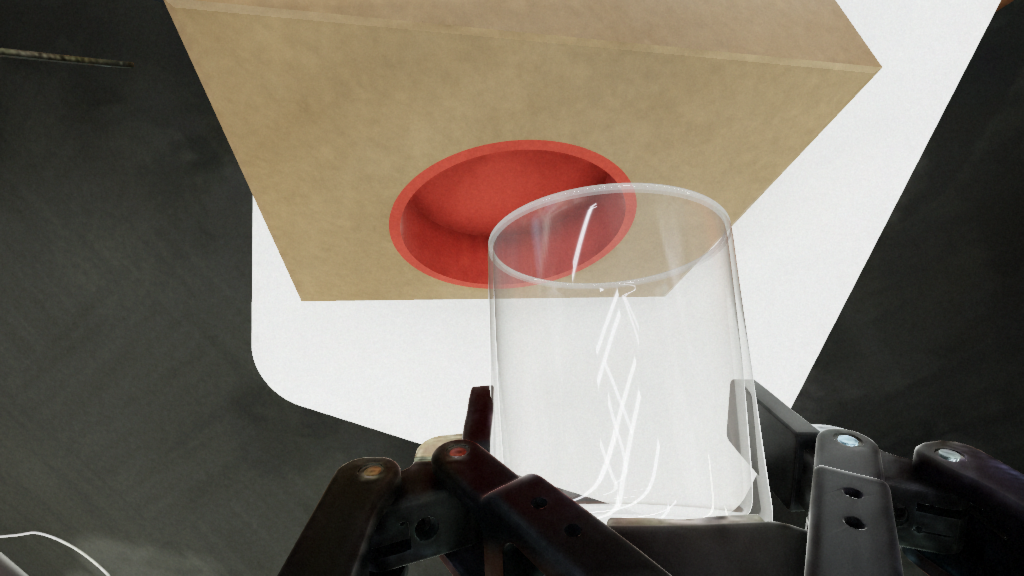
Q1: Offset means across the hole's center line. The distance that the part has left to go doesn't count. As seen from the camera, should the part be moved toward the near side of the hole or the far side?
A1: far

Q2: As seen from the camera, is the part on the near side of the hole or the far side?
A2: near

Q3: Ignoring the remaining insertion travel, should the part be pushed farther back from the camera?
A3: Yes.

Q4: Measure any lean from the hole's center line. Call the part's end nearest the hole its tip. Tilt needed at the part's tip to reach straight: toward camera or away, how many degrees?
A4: Away, 8°

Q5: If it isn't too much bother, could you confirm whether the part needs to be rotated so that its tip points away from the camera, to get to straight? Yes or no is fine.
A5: Yes

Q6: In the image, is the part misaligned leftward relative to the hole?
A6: No

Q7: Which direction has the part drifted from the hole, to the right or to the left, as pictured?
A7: It has drifted to the right.

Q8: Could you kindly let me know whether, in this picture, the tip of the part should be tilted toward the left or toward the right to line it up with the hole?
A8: The tip should be tilted toward the left.

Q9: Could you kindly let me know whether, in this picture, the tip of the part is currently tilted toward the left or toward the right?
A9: The tip is tilted toward the right.

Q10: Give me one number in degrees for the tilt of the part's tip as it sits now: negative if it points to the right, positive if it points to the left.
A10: -7°
